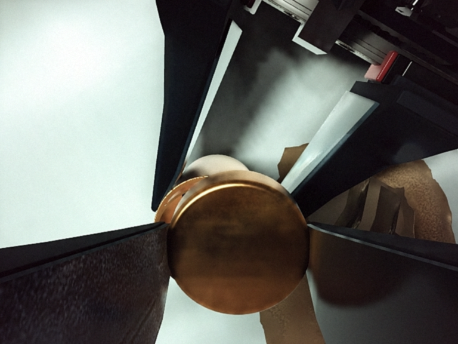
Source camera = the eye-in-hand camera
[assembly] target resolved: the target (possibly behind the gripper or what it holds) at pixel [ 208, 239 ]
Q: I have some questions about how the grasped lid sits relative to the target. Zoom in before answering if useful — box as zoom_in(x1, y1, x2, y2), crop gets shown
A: zoom_in(110, 90, 360, 340)
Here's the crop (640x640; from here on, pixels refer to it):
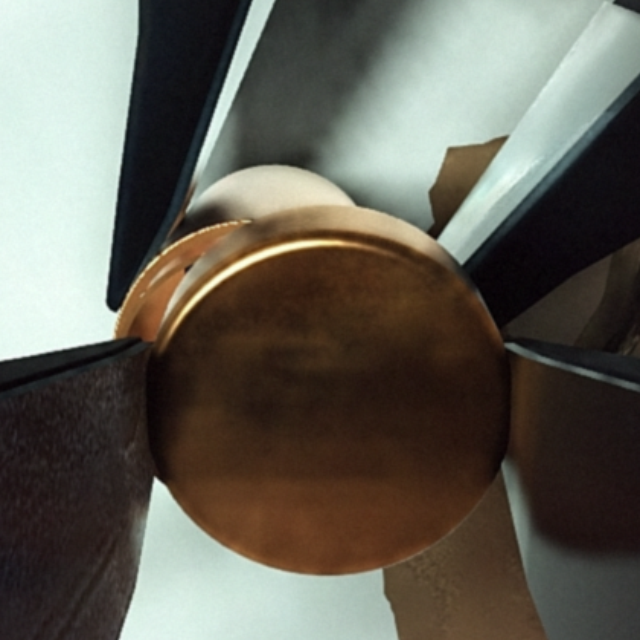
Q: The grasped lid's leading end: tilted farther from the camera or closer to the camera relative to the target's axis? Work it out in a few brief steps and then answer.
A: If it were straight, the grasped lid would be seen about 17° from end-on
It's seen about 22° from end-on
Its back end leans 22 - 17 = 5° farther from the camera, so its leading end points closer to the camera
So: closer
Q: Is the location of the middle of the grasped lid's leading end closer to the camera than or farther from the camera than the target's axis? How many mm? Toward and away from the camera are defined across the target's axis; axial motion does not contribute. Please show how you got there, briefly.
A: Leading end at (326,369), target at (251,383)
Gap along the axis ≈ 10.8 mm
Pushed straight on, it lands at (325,338)
Its miss has a component of 51.4 px closer to the camera
Scale that way ≈ 8.96 px/mm
Offset = 51.4 / 8.96 = 5.7 mm
So: 5.7 mm closer
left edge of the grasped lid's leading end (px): (156,354)
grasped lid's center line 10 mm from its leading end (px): (328,412)
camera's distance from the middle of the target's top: 12.0 cm
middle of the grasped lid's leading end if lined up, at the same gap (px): (244,417)
